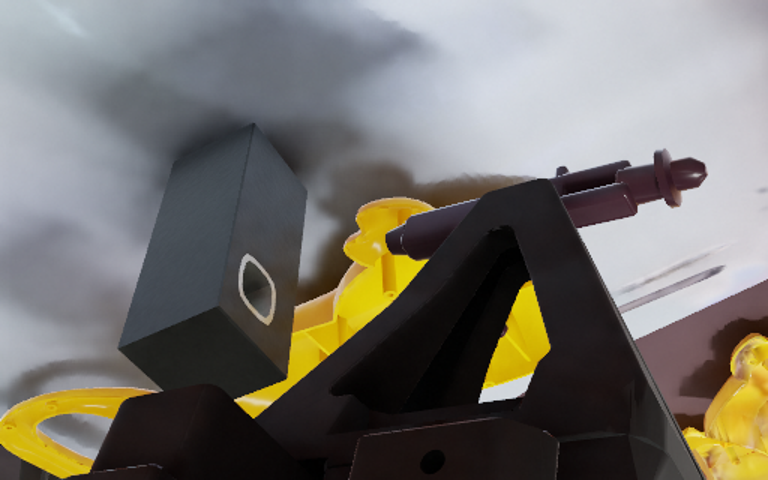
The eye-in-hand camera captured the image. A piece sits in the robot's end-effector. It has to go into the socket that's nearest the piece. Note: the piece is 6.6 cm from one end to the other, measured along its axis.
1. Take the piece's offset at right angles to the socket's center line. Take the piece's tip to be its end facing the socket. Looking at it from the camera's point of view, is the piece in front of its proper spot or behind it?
front

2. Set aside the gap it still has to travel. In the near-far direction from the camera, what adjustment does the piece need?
Move it farther from the camera.

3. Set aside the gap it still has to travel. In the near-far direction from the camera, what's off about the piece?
It's too near the camera.

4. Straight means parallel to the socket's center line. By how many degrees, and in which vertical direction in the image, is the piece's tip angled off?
8° up

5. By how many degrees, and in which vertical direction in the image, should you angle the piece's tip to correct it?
8° down

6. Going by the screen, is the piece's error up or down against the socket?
The error is down on the screen.

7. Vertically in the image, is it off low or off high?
Low

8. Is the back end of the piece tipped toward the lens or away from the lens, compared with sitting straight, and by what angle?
Toward the lens, 11°
